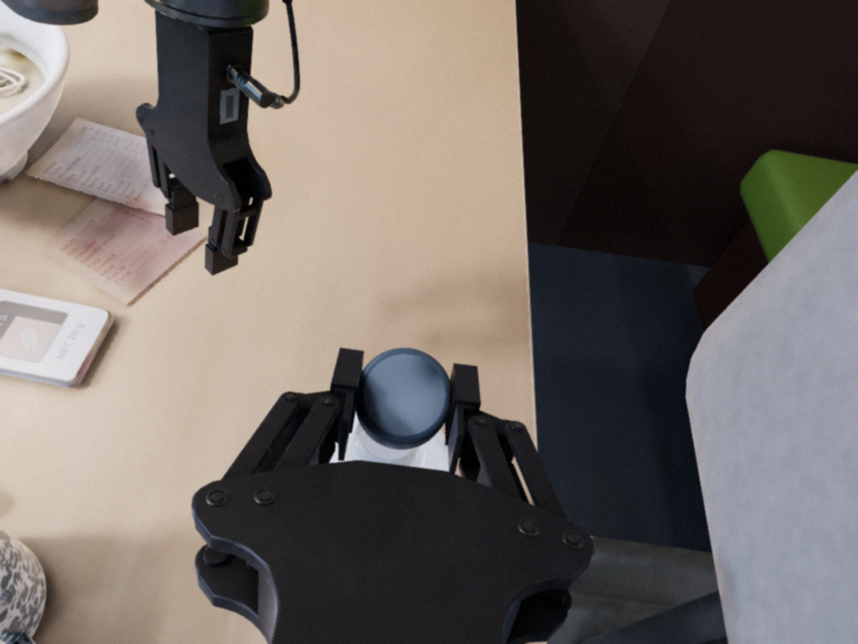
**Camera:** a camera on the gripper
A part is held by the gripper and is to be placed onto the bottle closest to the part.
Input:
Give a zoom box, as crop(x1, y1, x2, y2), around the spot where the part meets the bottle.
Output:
crop(280, 330, 500, 550)
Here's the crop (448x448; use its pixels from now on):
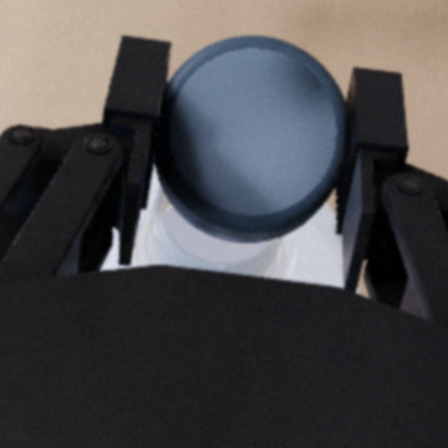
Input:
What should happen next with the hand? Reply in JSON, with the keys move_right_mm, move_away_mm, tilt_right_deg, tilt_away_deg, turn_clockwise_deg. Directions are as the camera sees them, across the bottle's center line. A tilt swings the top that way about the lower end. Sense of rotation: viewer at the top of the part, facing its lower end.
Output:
{"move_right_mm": -2.0, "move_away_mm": 3.3, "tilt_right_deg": -1, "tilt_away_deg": 19, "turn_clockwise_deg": 0}
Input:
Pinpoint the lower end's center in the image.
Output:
(247, 148)
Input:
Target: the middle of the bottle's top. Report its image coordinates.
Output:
(221, 205)
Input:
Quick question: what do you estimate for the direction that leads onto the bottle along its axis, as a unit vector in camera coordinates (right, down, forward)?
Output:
[-0.15, 0.56, 0.81]
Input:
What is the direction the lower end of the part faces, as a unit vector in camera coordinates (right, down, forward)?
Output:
[-0.09, 0.28, 0.96]
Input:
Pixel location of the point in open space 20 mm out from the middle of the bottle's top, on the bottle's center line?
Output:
(233, 156)
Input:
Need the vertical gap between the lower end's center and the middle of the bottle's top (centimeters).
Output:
3.1 cm
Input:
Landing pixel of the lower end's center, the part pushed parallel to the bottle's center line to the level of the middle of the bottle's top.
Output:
(228, 223)
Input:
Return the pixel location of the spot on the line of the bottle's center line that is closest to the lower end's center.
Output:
(240, 127)
